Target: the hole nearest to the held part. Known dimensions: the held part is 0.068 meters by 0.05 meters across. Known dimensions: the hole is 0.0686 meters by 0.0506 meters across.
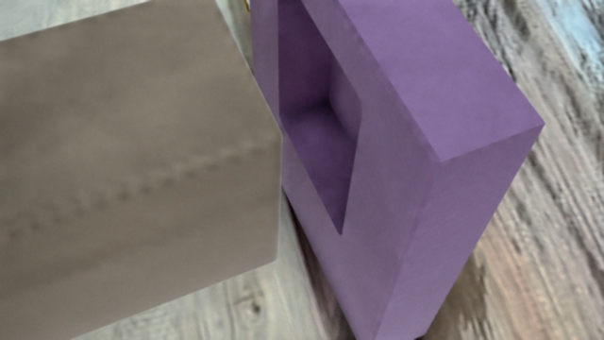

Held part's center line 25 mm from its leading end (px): [160, 163]
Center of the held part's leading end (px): [248, 134]
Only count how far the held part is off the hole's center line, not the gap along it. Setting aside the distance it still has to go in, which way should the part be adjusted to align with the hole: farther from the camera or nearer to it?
Farther
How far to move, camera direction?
3.8 mm away from the camera.
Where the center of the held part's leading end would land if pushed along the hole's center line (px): [315, 111]
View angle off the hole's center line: 74.4°
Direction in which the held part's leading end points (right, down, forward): [0.92, -0.32, 0.24]
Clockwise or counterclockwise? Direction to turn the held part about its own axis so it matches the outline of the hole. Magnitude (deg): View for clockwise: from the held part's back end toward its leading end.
1.4° counterclockwise
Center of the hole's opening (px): [312, 112]
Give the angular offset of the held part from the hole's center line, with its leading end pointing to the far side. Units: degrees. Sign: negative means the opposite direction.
0.5
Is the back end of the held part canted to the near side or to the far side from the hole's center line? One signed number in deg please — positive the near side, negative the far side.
0.5
